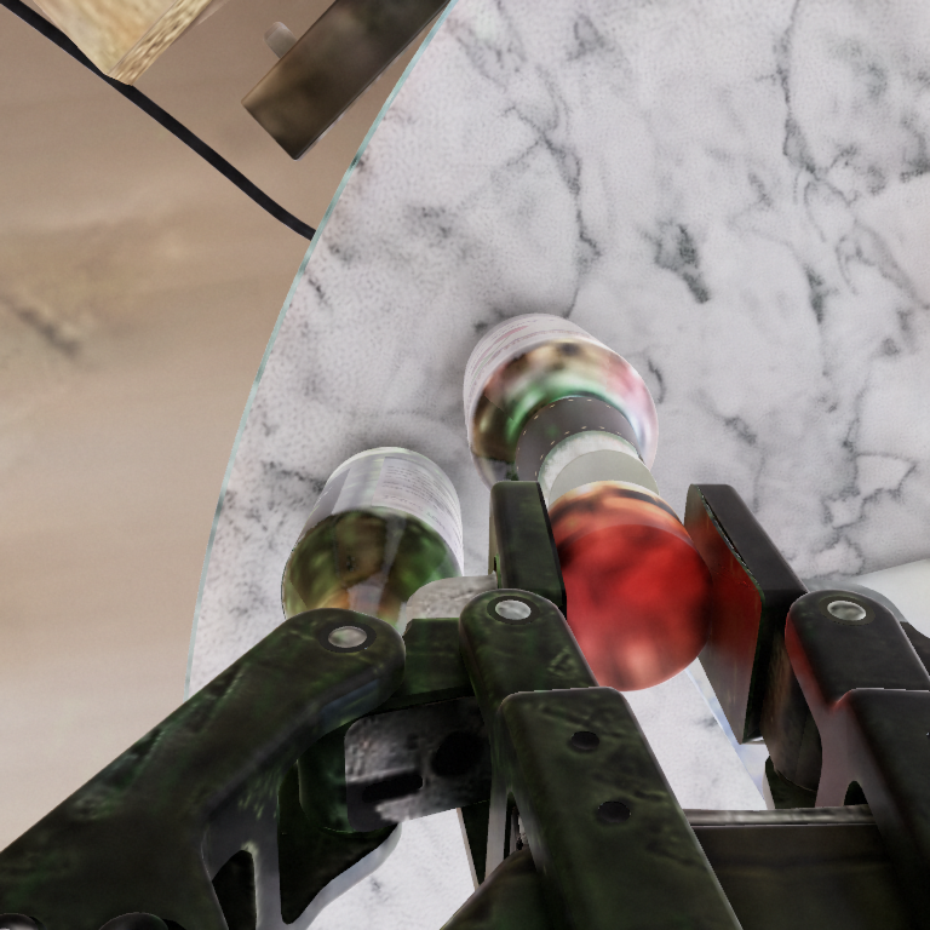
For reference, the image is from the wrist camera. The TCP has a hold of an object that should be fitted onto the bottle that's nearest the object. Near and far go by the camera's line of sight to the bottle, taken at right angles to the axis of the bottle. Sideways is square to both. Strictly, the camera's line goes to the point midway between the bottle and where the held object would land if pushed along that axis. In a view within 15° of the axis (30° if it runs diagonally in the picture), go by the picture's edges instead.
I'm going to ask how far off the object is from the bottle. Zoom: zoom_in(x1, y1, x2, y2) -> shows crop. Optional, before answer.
zoom_in(470, 370, 770, 670)
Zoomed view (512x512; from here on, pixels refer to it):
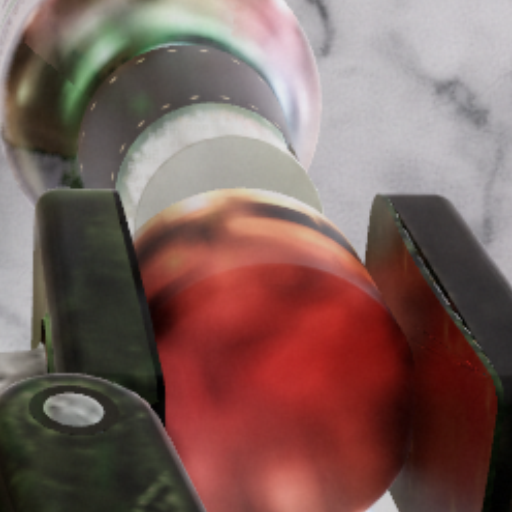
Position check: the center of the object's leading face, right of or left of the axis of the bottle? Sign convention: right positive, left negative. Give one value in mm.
-4
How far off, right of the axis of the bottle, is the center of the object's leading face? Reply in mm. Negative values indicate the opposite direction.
-4
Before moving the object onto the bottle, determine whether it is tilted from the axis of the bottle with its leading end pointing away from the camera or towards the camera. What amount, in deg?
towards, 4.2°
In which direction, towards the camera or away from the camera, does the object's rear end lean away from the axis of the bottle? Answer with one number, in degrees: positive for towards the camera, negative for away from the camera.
-4.2
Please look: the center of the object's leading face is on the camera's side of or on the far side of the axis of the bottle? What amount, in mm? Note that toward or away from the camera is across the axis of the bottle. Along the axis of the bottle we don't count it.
camera's side, 4 mm
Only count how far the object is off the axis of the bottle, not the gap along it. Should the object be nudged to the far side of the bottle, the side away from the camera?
Yes
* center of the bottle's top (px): (229, 230)
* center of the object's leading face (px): (233, 320)
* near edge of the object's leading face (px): (171, 203)
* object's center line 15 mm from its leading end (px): (263, 384)
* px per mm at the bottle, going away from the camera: 8.8
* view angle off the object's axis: 22.4°
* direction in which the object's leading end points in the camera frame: [-0.04, -0.27, 0.96]
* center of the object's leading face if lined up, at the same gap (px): (289, 334)
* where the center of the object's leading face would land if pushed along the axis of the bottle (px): (183, 218)
